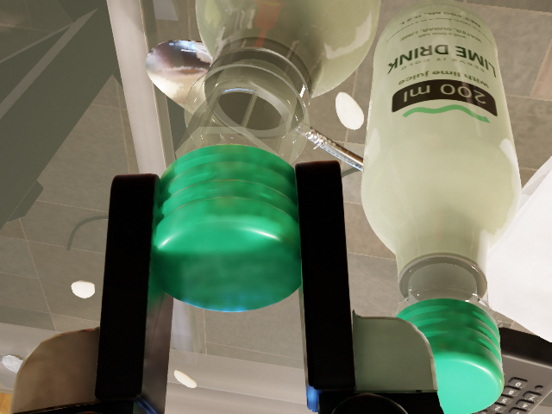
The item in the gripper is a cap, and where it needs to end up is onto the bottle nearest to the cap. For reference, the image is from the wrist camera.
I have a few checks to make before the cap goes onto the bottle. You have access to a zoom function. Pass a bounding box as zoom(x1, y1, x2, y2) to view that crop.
zoom(110, 50, 390, 330)
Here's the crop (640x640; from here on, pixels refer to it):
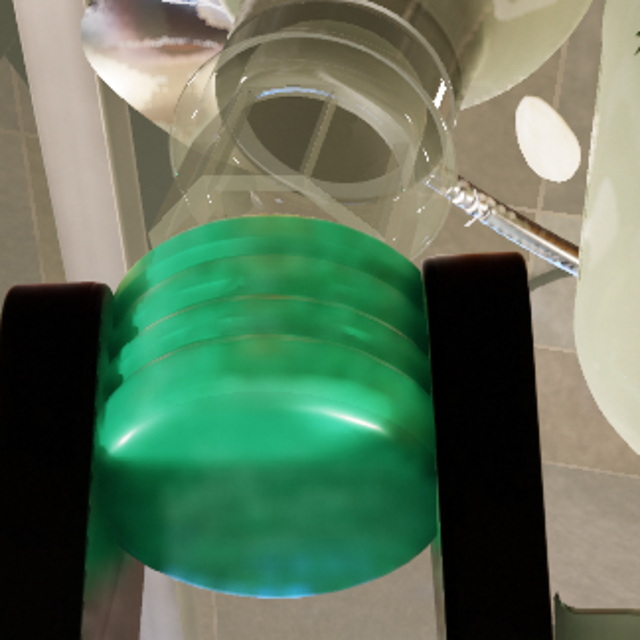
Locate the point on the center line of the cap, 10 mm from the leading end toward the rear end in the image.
[274, 432]
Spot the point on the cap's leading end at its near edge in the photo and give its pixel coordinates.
[324, 211]
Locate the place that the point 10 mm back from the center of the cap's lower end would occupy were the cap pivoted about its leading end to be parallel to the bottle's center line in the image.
[248, 419]
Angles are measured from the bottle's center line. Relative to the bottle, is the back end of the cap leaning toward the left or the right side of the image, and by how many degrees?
Toward the right side, 12 degrees
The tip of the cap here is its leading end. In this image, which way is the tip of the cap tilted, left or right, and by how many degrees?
Left, 12 degrees
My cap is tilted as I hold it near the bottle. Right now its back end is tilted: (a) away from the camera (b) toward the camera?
a
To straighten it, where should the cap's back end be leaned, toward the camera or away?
It should be leaned toward the camera.
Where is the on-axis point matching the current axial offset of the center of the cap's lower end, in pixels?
[253, 326]
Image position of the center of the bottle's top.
[272, 275]
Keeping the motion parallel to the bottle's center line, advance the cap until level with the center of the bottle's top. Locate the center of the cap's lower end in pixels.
[296, 278]
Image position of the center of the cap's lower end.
[279, 329]
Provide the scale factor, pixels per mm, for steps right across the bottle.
12.5
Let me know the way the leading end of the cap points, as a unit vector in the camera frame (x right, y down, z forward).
[-0.02, -0.76, 0.65]
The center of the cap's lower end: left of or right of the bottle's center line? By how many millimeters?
1.9 mm right
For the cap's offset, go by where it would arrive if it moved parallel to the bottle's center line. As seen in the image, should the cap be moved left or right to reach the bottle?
Left
